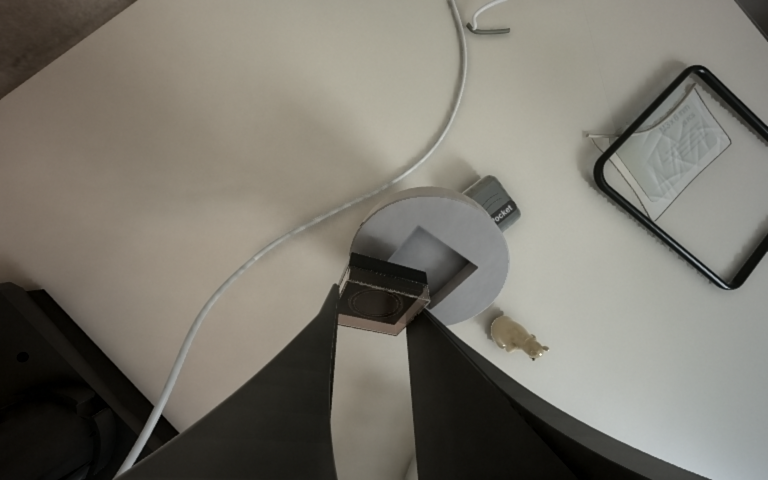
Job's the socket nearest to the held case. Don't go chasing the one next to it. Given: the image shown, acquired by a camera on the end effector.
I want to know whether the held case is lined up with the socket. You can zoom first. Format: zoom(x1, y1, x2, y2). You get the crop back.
zoom(190, 140, 500, 450)
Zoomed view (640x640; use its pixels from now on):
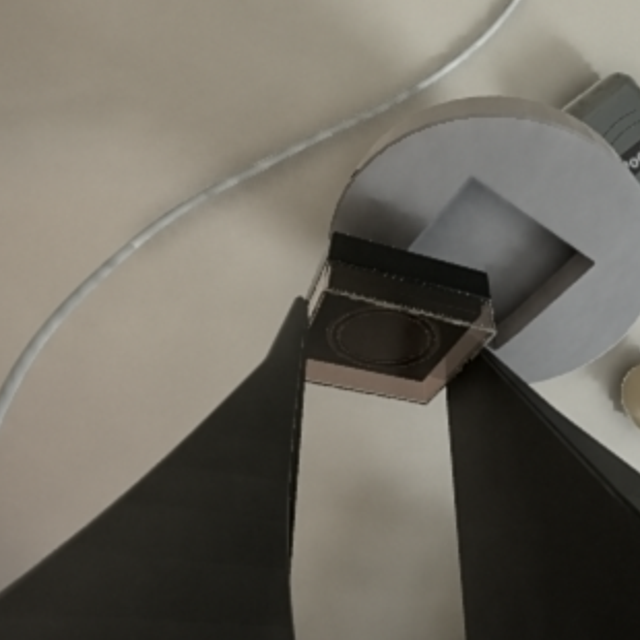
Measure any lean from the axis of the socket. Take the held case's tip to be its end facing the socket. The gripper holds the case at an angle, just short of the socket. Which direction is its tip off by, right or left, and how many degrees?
Left, 8 degrees
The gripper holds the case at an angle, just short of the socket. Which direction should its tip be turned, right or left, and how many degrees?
Right, 8 degrees
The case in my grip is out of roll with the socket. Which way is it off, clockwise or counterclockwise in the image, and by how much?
Counterclockwise, by 12°.
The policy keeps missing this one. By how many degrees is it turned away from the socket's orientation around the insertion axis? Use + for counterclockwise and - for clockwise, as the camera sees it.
12°
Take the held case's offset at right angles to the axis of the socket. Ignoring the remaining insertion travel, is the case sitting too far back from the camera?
Yes.
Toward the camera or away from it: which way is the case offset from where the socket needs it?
Away
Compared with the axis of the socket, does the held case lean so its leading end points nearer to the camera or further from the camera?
Nearer
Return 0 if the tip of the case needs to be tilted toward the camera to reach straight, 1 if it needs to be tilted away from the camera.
1
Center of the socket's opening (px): (484, 272)
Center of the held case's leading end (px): (385, 297)
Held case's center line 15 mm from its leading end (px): (383, 346)
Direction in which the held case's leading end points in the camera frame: [0.02, -0.68, 0.74]
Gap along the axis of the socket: 11 mm
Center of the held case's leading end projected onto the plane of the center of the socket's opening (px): (392, 273)
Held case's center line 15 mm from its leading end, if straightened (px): (375, 335)
